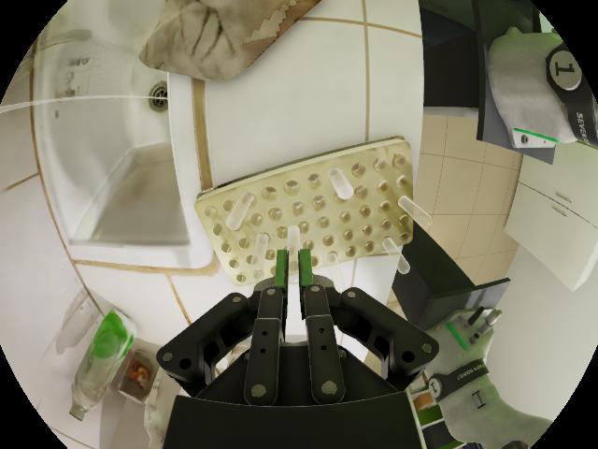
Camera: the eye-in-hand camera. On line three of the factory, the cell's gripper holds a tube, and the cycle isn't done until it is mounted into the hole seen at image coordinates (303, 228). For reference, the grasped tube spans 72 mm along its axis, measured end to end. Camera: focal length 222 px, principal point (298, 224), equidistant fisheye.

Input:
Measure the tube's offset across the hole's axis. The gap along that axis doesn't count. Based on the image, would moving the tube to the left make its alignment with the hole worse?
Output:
Yes
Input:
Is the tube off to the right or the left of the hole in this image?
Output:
The left
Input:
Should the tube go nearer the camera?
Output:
No
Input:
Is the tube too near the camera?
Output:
Yes
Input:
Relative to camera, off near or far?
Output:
Near
